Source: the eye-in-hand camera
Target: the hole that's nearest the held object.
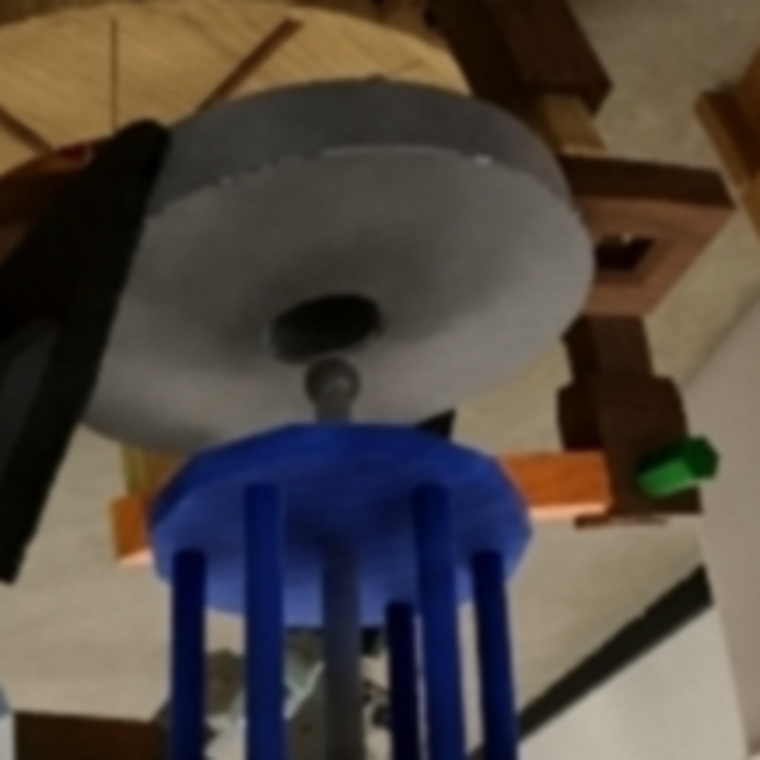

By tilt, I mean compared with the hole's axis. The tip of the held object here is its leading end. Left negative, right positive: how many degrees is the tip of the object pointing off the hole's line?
10°
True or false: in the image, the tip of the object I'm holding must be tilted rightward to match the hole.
False
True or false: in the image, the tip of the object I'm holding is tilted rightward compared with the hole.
True
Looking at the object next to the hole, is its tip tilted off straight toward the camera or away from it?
Its tip is tilted off away from the camera.
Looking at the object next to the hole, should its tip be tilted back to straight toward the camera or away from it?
Its tip should be tilted back toward the camera.
